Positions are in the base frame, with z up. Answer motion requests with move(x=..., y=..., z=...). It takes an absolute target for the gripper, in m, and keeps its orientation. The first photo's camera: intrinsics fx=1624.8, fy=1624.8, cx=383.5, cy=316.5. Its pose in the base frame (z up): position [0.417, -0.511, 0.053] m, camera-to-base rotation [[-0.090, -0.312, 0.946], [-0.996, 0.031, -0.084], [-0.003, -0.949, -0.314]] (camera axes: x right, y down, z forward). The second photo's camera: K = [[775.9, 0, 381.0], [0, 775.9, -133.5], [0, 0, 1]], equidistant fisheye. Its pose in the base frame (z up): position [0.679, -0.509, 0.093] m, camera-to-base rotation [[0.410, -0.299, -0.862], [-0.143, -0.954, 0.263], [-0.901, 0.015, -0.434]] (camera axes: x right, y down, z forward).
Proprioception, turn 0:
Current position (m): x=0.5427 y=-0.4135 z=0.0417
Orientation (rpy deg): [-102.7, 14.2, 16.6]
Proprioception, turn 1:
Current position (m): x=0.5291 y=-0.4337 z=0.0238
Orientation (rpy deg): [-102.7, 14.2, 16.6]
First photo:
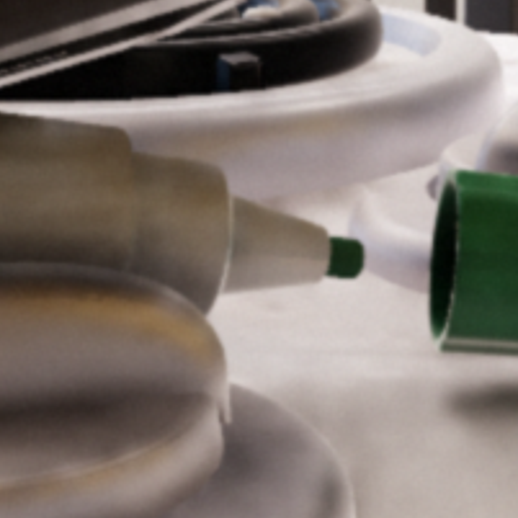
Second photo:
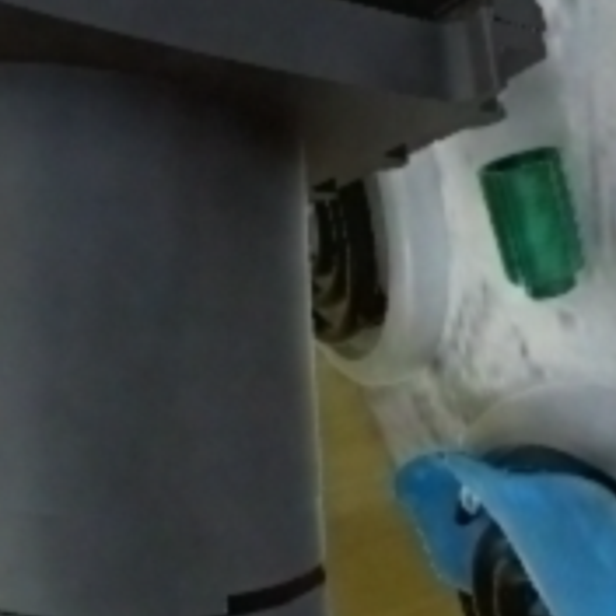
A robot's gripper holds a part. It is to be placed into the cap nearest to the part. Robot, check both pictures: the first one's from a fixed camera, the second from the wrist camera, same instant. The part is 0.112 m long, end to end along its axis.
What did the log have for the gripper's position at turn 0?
x=0.5427 y=-0.4135 z=0.0417
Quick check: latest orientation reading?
[-102.7, 14.2, 16.6]
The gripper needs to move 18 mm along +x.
move(x=0.5471, y=-0.4337, z=0.0238)
